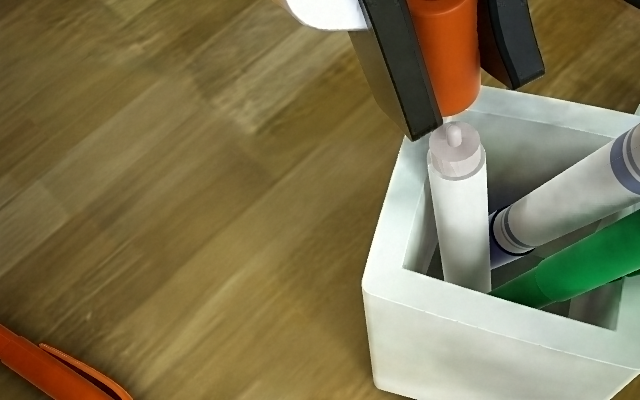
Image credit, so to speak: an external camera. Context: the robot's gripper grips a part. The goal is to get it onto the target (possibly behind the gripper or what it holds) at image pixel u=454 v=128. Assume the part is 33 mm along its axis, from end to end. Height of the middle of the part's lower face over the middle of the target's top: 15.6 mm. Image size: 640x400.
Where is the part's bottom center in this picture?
[442, 85]
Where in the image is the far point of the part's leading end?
[445, 54]
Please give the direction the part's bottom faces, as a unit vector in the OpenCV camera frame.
[0.20, 0.41, 0.89]
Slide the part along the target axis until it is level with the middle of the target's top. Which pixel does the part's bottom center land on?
[439, 125]
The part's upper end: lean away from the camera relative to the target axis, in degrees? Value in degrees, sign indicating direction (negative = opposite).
-4
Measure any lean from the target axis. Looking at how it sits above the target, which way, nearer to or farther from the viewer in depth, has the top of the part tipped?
Toward the viewer
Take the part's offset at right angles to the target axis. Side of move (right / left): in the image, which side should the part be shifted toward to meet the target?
Right
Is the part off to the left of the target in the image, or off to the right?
It's off to the left.
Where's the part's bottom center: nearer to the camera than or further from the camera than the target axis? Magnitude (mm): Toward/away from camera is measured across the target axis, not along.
0.3 mm further
